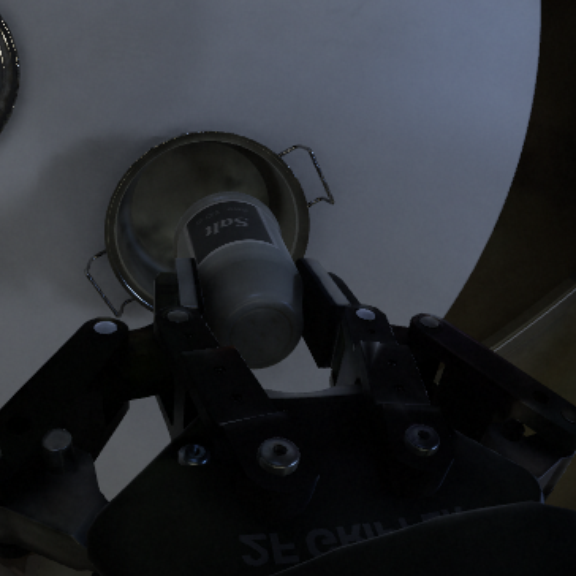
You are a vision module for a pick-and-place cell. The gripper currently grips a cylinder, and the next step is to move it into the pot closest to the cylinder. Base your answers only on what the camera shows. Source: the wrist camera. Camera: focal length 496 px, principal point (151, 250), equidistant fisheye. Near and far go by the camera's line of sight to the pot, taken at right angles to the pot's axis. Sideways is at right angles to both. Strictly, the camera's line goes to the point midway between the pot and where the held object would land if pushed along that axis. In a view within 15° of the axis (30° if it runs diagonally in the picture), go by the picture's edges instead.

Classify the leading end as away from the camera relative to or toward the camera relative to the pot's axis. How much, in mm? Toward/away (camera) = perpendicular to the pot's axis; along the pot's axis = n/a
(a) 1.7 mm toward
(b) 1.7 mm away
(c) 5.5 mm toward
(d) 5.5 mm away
c

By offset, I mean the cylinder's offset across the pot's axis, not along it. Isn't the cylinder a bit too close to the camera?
Yes

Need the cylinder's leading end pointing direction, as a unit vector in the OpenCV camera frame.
[0.00, -0.39, 0.92]

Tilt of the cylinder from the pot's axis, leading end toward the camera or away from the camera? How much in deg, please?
0 deg

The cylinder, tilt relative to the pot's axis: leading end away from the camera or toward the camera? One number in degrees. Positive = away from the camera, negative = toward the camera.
0

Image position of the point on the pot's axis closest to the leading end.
(216, 259)

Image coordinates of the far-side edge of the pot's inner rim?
(237, 316)

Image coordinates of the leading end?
(226, 242)

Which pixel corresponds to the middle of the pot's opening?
(209, 235)

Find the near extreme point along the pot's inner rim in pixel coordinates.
(175, 142)

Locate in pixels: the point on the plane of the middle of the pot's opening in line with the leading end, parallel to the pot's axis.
(218, 220)

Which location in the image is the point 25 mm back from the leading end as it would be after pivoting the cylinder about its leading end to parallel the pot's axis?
(236, 268)

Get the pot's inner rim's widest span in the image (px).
197 px

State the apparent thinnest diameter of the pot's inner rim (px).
183 px

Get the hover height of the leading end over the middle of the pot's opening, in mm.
27.3 mm

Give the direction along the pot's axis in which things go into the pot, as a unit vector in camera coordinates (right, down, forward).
[-0.01, -0.39, 0.92]
